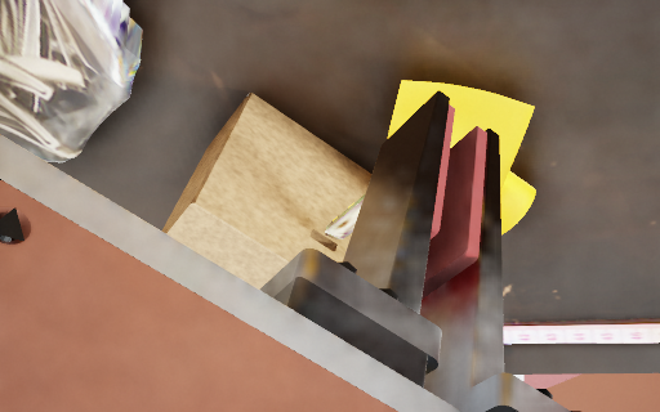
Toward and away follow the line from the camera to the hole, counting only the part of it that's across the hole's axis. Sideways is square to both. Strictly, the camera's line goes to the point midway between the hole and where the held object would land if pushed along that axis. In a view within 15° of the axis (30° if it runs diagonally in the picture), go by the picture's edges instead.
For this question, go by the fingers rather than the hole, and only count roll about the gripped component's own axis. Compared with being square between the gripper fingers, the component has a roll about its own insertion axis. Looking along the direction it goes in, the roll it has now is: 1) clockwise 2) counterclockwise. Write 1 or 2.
2
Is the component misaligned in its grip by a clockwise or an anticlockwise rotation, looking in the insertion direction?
Anticlockwise
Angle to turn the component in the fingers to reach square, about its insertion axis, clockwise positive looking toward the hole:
+13°
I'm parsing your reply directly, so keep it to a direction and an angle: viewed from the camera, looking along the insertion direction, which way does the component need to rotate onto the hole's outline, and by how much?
clockwise 13°
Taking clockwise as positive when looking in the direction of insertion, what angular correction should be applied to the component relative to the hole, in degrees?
13°
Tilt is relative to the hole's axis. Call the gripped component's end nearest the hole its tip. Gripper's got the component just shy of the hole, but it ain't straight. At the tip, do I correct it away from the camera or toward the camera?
Toward
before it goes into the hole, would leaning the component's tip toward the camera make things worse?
no
